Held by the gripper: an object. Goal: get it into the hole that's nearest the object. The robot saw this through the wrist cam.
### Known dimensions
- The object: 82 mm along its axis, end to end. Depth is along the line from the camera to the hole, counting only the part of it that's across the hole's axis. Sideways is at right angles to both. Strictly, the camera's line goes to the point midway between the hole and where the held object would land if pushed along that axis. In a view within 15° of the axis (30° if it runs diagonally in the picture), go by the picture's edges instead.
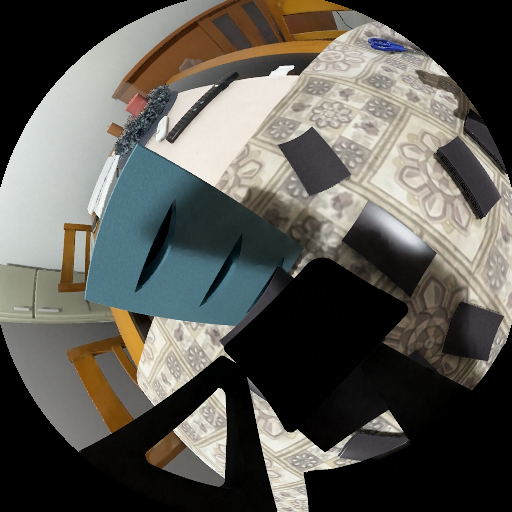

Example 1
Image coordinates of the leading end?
(249, 307)

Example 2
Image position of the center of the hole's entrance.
(224, 274)

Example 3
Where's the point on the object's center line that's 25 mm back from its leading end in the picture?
(285, 346)

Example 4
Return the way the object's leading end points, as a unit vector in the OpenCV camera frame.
[-0.63, -0.58, 0.51]

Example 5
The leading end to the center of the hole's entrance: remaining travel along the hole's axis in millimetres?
31.6 mm

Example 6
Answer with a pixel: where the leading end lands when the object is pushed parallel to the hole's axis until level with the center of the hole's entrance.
(222, 272)

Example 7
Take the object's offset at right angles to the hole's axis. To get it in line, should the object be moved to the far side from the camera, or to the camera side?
To the far side from the camera, 2.0 mm.

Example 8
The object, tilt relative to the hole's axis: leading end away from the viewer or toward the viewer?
toward

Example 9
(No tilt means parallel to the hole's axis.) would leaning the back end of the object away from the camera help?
no

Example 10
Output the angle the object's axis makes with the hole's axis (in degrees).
15
